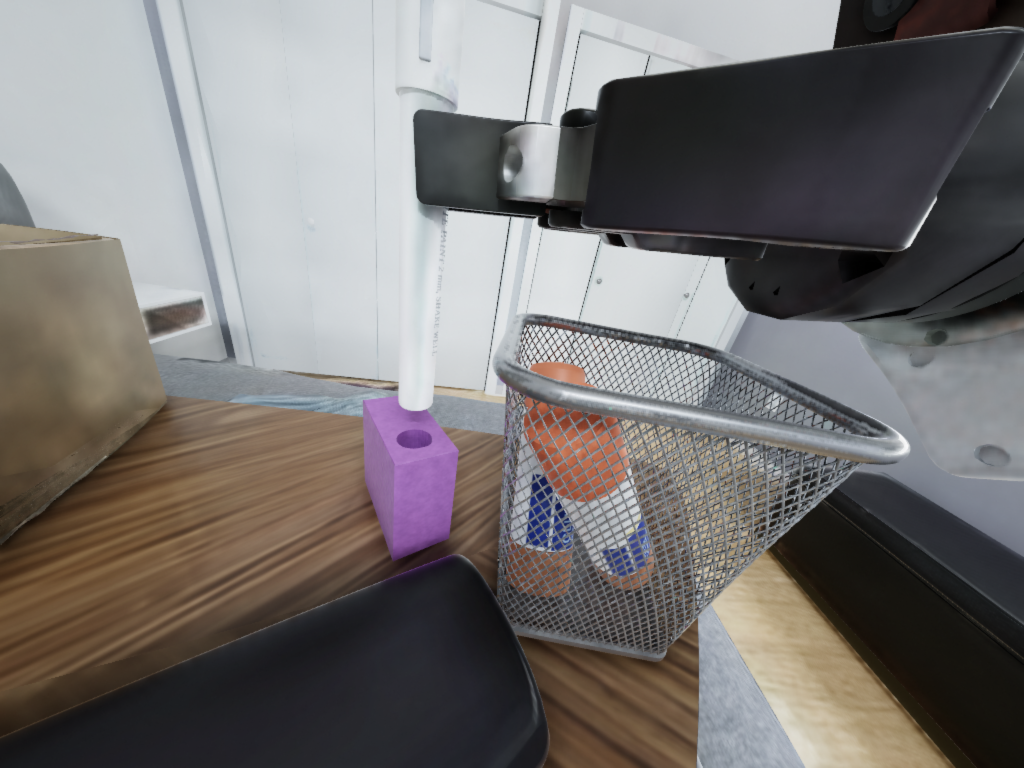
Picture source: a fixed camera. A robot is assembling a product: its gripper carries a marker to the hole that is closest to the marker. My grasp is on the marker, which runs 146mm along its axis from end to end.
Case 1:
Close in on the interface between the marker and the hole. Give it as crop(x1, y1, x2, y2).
crop(320, 250, 530, 460)
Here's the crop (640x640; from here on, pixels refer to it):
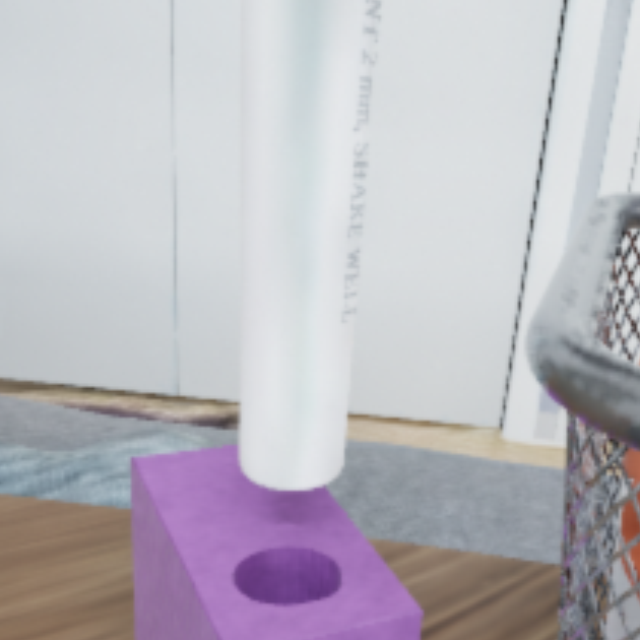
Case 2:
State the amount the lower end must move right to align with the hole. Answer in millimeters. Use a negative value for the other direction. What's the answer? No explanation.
0.3
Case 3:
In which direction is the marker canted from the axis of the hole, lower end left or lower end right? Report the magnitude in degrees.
0 degrees
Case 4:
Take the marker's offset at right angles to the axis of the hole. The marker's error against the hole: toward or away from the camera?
Away
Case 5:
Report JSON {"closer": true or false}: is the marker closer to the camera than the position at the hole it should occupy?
{"closer": false}
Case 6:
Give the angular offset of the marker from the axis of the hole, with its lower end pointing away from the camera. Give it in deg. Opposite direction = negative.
3
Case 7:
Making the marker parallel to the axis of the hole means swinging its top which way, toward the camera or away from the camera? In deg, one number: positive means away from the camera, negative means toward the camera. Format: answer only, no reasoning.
3
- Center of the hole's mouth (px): (289, 575)
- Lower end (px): (292, 467)
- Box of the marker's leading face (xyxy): [239, 443, 343, 494]
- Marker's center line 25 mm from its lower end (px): (298, 298)
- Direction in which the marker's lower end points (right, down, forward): [-0.17, 0.89, 0.43]
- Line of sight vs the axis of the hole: 56 degrees
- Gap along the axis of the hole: 16.5 mm
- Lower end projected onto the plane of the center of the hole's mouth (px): (287, 568)
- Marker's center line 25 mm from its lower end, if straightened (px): (299, 294)
